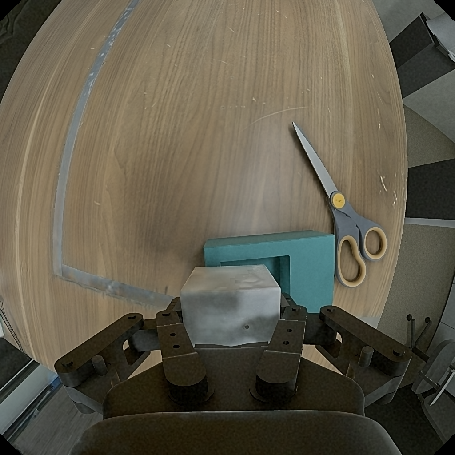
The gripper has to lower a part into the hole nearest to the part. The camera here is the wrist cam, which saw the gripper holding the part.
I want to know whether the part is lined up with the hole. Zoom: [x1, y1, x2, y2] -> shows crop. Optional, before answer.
[80, 190, 320, 430]
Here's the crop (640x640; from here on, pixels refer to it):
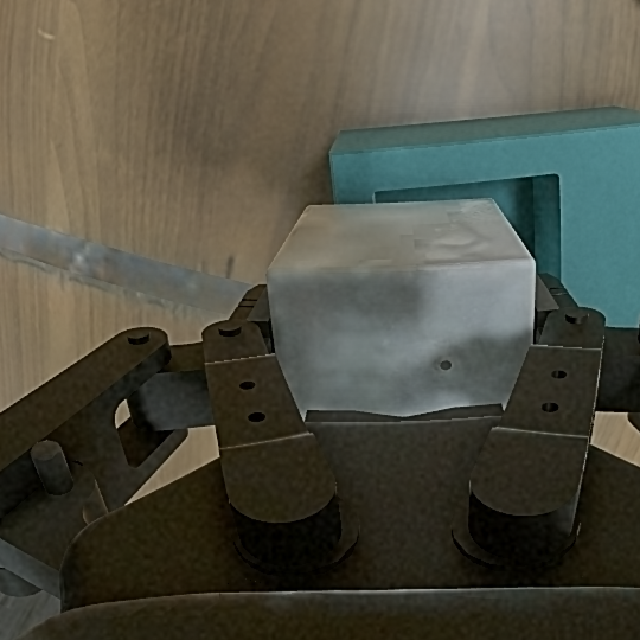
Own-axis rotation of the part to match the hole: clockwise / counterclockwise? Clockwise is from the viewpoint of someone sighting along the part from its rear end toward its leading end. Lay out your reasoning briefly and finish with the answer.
Across its leading end, its midline runs from (312, 290) to (493, 283)
Matched to the hole, that would run from (313, 293) to (493, 279)
So it's rolled about 2° clockwise
Answer: counterclockwise
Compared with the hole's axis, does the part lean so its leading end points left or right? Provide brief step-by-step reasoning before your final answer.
Leading end at (403, 288)
50 mm back along its center line: (405, 376)
If it were straight, that would be at (414, 376)
The difference has a component of 8.8 px left
At about 4.66 px/mm, that's 8.8 / 4.66 = 1.9 mm
Its rear end leans asin(1.9 / 50) = 2° that way, so its leading end points right
Answer: right
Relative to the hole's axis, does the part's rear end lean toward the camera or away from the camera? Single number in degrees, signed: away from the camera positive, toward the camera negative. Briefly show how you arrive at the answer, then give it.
If it were straight, the part would be seen about 23° from end-on
It's seen about 23° from end-on
Its rear end leans 23 - 23 = 0°
Answer: 0
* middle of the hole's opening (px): (472, 272)
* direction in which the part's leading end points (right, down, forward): [0.01, -0.07, 1.00]
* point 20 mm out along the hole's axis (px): (484, 297)
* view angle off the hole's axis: 24°
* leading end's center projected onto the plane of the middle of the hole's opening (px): (402, 278)
